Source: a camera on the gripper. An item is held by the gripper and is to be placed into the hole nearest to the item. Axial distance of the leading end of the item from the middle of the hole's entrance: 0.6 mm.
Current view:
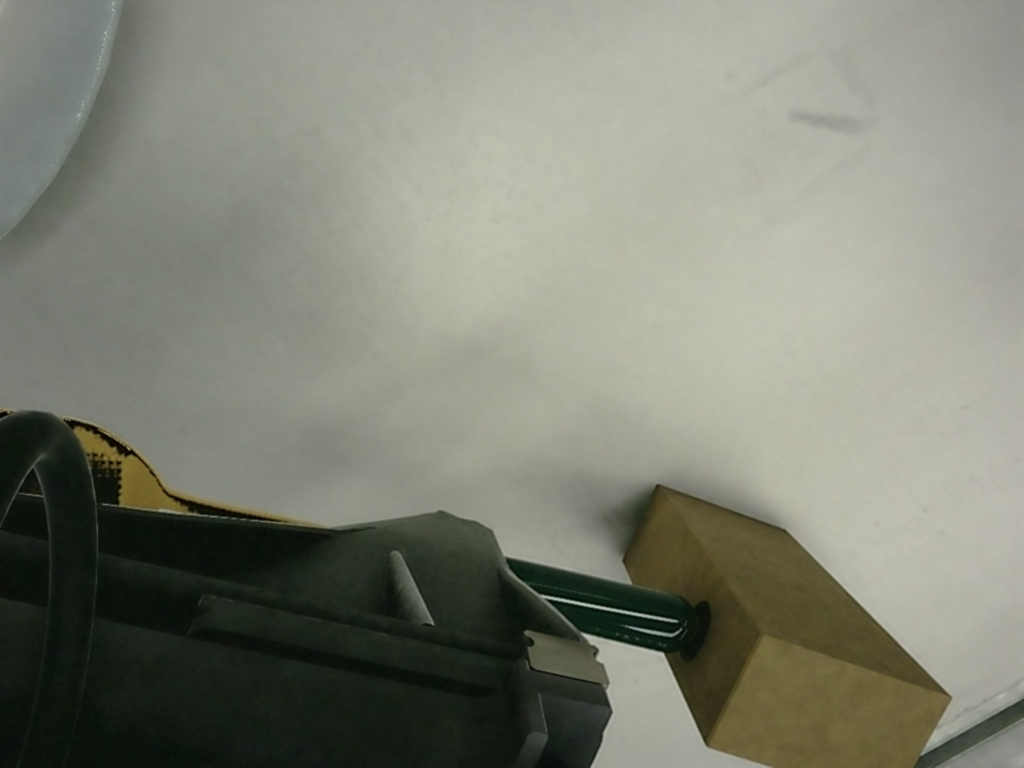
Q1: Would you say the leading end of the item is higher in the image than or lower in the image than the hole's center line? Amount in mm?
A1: 0 mm
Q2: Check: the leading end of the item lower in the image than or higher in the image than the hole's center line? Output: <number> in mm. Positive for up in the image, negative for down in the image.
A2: 0
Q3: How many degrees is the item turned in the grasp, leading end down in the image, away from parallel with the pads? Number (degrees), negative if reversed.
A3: -1
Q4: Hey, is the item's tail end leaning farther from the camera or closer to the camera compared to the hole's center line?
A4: Closer
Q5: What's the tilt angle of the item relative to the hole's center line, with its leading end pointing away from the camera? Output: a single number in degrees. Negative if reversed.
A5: 2
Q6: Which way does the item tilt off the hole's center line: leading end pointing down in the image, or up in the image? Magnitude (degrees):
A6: Up, 4°
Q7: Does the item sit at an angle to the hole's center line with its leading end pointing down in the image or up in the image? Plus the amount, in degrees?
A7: Up, 4°
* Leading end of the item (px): [693, 629]
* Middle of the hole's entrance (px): [695, 631]
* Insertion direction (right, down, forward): [0.93, 0.34, 0.15]
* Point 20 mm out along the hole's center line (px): [619, 606]
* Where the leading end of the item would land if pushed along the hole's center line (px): [695, 630]
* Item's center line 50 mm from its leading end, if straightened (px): [500, 565]
